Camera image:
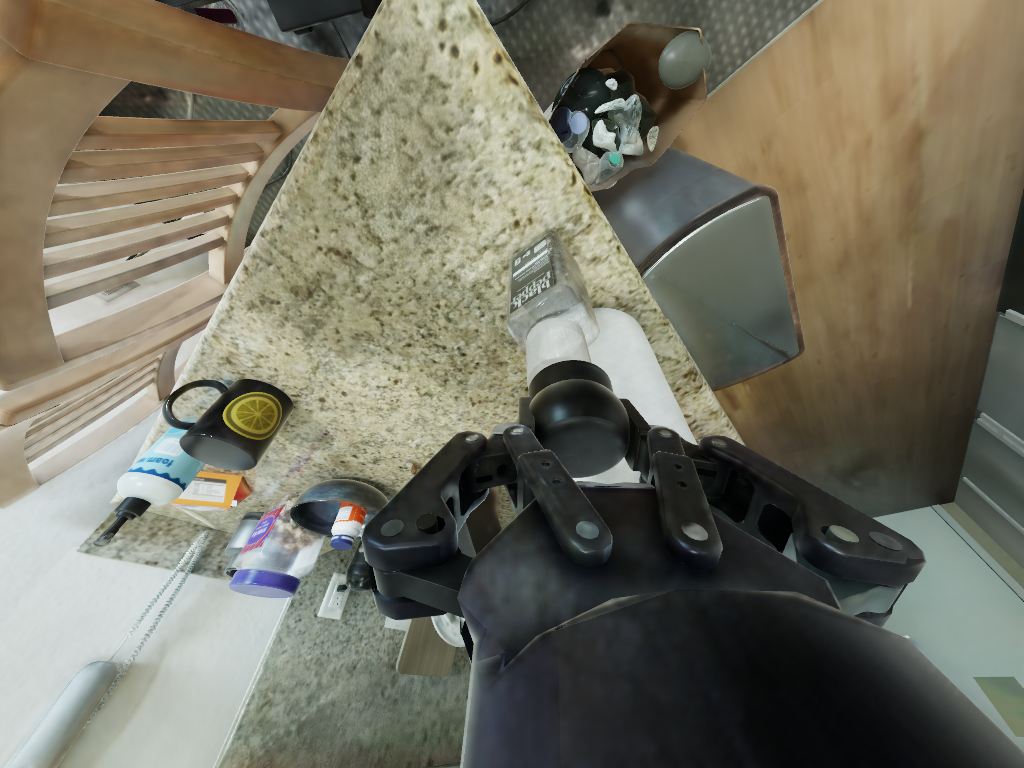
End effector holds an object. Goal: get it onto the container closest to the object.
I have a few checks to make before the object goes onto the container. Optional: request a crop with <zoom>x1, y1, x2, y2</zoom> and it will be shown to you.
<zoom>490, 300, 670, 480</zoom>
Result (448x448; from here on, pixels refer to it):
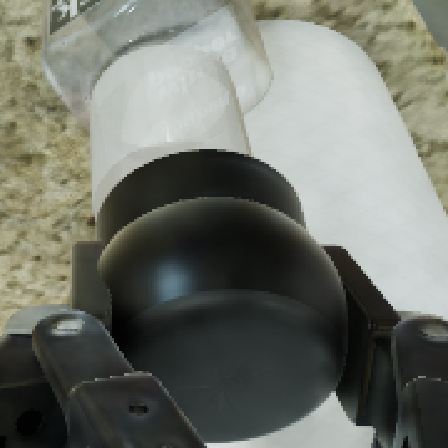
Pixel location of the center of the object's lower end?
[197, 231]
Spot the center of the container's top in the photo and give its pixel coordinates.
[175, 205]
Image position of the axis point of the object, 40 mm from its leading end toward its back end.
[219, 371]
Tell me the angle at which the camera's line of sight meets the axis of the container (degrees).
45°
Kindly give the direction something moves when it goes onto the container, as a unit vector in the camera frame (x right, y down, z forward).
[0.02, -0.70, 0.71]
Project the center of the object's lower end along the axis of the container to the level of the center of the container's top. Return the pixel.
[190, 189]
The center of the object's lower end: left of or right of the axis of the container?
Right
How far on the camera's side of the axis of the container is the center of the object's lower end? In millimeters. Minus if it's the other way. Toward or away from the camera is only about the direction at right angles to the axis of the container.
4.6
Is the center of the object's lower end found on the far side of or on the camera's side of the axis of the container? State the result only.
Camera's side
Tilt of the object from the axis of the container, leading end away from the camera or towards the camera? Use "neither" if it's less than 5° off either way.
neither
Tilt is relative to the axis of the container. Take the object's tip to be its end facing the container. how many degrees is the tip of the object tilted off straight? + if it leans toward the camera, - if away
-4°
